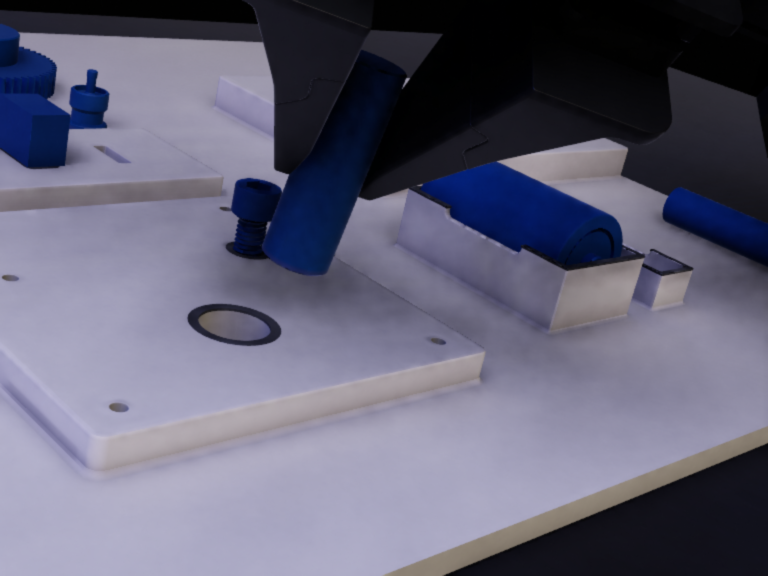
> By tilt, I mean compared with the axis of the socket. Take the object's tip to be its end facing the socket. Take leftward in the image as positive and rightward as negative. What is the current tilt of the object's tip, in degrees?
10°

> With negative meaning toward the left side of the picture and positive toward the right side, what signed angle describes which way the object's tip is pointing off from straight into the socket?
-10°

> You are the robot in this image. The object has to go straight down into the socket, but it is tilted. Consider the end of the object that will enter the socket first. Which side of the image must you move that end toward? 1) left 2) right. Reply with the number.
2

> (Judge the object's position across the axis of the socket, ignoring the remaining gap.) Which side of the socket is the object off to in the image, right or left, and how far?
Right, 10.8 mm

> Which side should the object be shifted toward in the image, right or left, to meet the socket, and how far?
Left, 10.8 mm

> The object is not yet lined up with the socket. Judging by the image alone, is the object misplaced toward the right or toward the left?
Toward the right
